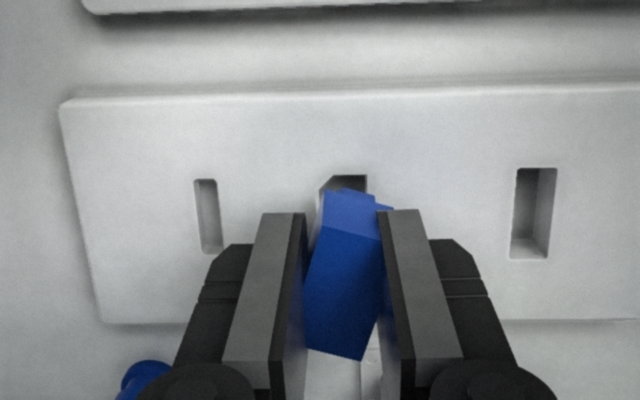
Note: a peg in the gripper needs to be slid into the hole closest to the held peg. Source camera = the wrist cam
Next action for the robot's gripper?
It's lined up and straight, so slide it straight in.
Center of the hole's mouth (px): (341, 219)
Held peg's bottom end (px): (341, 228)
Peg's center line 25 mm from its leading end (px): (342, 295)
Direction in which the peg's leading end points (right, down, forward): [0.03, -0.36, 0.93]
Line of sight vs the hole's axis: 24 deg
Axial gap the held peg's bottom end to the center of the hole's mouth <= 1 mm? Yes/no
No
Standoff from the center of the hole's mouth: 4.8 mm
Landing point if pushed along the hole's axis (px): (342, 218)
